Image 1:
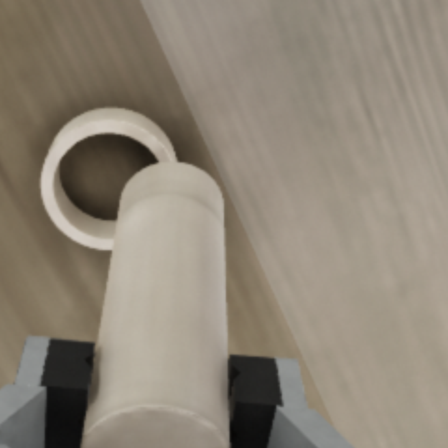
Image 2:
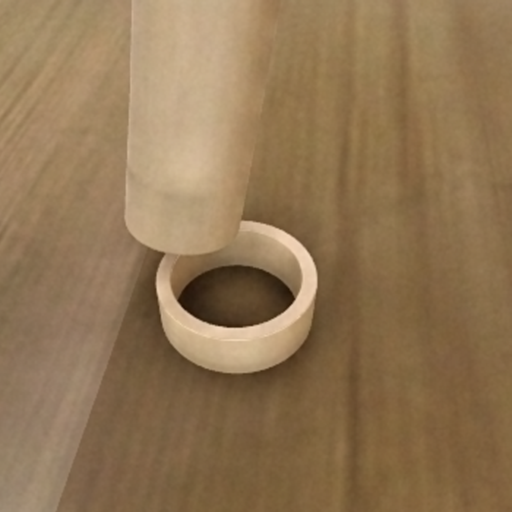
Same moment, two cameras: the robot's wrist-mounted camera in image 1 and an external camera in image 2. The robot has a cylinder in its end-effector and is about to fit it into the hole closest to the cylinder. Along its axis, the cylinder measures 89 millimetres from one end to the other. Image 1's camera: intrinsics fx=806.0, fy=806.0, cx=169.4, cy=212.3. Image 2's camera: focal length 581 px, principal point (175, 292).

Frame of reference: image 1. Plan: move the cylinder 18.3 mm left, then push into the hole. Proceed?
No. Swing the cylinder's tail end 12 deg towards the camera, pivoting on its leading end. Then make that move, and push it straight in.
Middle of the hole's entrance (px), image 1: (109, 187)
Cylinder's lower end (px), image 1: (171, 204)
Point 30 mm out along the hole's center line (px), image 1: (101, 228)
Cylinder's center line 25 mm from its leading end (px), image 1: (168, 258)
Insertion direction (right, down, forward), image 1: [0.00, -0.38, 0.93]
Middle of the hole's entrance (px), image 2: (235, 275)
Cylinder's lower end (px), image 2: (182, 222)
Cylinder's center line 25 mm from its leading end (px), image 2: (191, 132)
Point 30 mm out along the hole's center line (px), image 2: (234, 181)
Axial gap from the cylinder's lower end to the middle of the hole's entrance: 7.0 mm
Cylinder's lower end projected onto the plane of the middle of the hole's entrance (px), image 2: (184, 241)
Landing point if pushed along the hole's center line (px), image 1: (171, 196)
